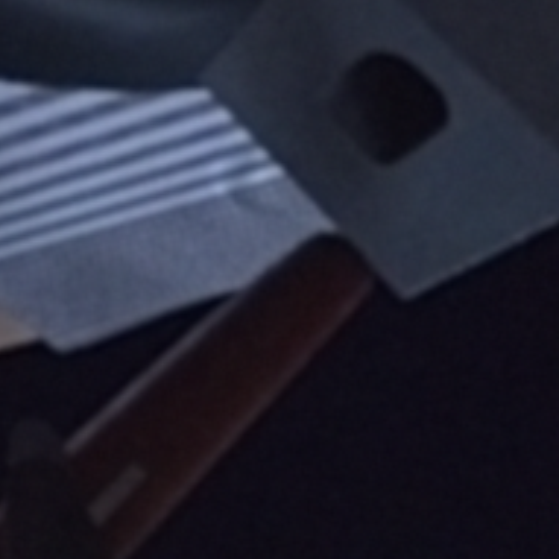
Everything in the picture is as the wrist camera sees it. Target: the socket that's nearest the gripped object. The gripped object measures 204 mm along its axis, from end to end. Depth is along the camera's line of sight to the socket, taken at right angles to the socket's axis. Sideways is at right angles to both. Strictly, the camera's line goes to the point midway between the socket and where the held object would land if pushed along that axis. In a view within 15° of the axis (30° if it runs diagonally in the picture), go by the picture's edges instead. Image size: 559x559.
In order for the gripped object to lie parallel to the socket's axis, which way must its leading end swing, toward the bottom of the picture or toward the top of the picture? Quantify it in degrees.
up, 1°
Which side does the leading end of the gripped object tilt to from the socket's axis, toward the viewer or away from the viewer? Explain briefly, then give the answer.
If it were straight, the gripped object would be seen about 57° from end-on
It's seen about 35° from end-on
Its tail end leans 57 - 35 = 22° toward the viewer, so its leading end points away from the viewer
So: away
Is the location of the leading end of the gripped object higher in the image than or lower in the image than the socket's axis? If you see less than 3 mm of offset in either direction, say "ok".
lower
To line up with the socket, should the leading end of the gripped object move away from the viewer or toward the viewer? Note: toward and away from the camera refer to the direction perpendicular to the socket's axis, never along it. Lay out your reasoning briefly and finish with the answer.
Leading end at (322, 273), socket at (383, 106)
Gap along the axis ≈ 9.5 mm
Pushed straight in, it lands at (359, 235)
Its miss has a component of 111.0 px away from the viewer
Scale that way ≈ 4.41 px/mm
Offset = 111.0 / 4.41 = 25.2 mm
So: toward
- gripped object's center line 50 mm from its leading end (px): (144, 449)
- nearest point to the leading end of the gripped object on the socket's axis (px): (342, 144)
